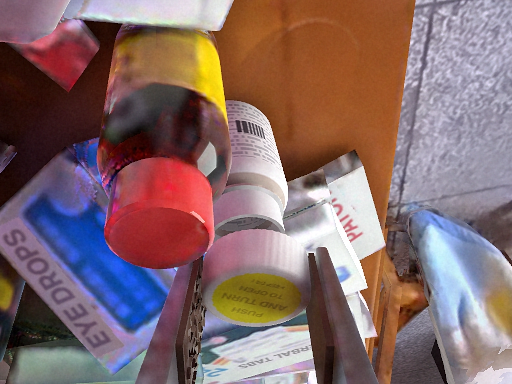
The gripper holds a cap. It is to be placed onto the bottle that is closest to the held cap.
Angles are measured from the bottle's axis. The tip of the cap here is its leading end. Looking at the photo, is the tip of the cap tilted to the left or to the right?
To the right.
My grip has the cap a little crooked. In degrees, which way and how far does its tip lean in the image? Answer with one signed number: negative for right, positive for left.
-7°
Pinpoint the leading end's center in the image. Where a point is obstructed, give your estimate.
[256, 263]
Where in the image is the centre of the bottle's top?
[245, 242]
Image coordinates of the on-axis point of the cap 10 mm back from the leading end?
[256, 287]
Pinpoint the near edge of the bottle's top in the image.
[240, 214]
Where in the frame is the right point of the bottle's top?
[286, 235]
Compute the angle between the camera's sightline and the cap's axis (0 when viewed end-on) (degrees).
53
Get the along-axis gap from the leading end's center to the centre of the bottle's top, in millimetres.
12.3
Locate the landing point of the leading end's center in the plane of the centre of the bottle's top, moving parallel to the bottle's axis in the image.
[251, 237]
